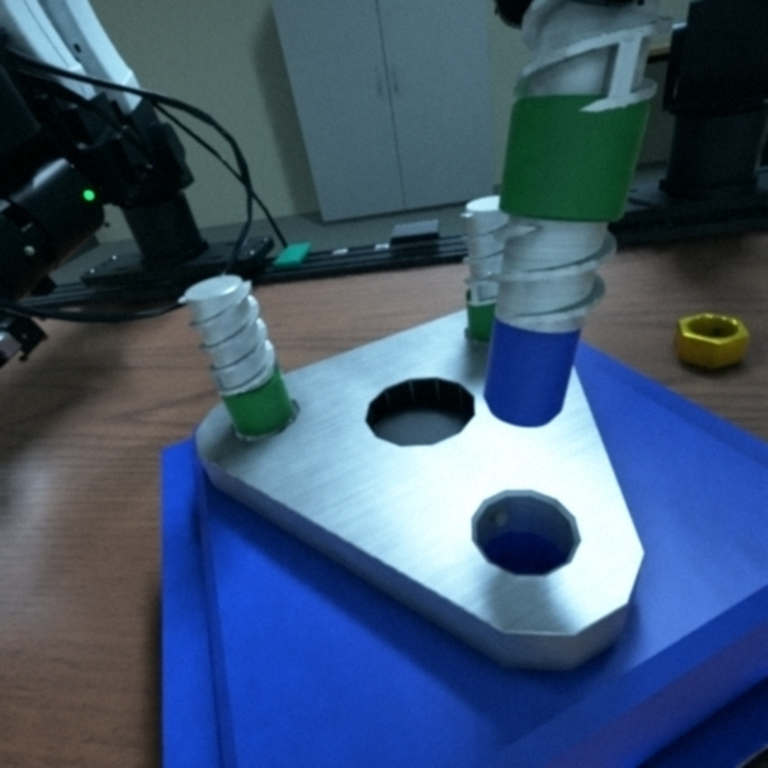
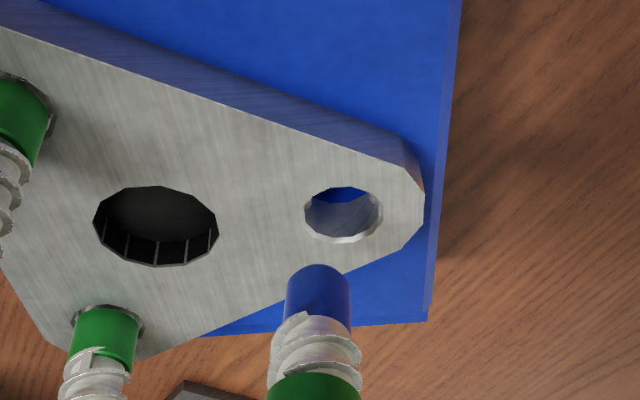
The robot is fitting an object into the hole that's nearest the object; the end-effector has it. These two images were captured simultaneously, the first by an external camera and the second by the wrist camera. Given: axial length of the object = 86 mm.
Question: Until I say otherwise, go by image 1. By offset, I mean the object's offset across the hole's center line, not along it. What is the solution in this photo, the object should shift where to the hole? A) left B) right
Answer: B

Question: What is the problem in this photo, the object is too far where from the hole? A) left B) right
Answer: A

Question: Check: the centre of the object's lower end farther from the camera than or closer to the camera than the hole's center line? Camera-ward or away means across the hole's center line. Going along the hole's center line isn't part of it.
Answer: Farther

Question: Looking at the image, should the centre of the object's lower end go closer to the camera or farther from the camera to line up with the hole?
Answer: Closer

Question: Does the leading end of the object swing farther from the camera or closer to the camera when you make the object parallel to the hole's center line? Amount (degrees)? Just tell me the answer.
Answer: Farther, 11°

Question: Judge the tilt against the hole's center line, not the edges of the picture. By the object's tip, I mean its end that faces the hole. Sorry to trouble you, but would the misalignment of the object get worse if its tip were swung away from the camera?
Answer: No

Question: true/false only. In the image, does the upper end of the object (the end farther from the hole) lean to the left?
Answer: false

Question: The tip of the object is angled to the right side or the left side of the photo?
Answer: It is angled to the left side.
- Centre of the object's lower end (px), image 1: (519, 412)
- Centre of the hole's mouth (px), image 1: (523, 528)
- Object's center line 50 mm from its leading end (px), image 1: (572, 138)
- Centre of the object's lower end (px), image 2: (318, 283)
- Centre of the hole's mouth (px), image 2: (342, 216)
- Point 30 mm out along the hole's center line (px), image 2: (350, 304)
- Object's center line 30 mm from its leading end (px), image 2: (314, 373)
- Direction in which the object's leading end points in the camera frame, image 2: [0.02, -0.54, 0.84]
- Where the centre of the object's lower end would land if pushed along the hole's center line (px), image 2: (314, 207)
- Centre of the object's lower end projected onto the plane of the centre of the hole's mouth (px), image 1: (520, 498)

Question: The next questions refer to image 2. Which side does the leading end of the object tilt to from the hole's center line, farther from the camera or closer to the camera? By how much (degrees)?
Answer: Farther, 14°

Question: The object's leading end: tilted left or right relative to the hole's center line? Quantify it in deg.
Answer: Right, 3°

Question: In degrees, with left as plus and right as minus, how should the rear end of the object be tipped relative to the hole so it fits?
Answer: -3°
